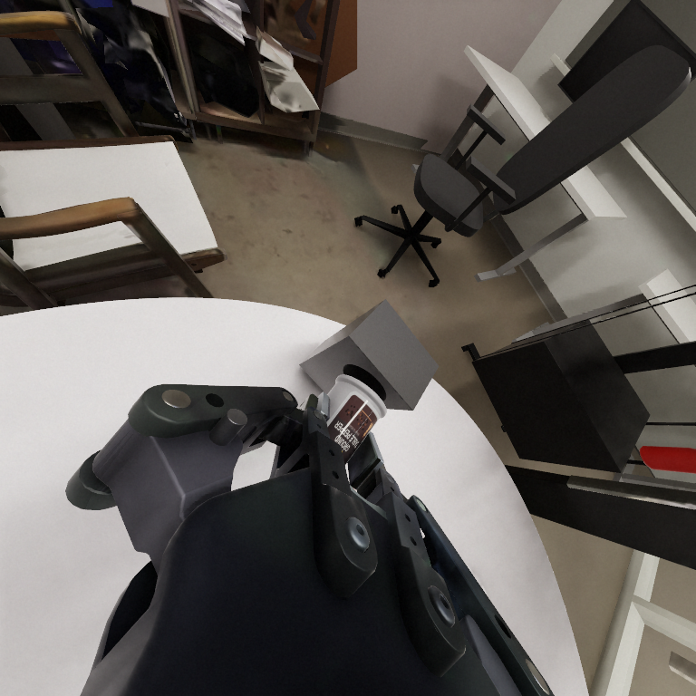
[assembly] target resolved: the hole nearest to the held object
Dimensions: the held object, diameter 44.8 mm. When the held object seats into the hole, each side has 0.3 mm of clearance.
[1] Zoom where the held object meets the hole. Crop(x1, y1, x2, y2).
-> crop(300, 310, 450, 460)
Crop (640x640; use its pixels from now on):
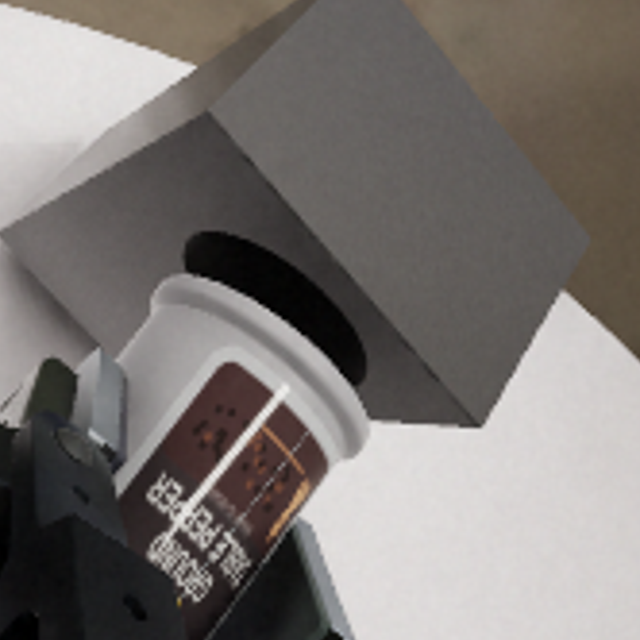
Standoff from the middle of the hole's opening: 1.62 cm
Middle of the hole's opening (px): (270, 313)
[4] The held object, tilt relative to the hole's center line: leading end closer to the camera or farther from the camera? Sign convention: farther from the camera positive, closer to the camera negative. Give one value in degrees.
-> -3
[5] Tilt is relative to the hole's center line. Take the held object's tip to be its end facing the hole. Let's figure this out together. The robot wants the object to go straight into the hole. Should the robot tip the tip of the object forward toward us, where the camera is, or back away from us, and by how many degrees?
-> Back away from us, 3 degrees.
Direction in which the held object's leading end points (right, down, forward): [0.61, -0.66, 0.44]
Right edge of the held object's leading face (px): (365, 443)
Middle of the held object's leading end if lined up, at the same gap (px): (223, 372)
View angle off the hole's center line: 66°
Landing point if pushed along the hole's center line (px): (312, 294)
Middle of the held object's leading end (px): (262, 359)
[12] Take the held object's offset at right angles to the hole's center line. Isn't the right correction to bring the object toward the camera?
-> No
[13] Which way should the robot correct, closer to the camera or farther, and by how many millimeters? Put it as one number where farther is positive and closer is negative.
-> +18.4 mm
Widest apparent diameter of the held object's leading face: 258 px
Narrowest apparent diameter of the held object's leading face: 83 px
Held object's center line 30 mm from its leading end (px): (154, 501)
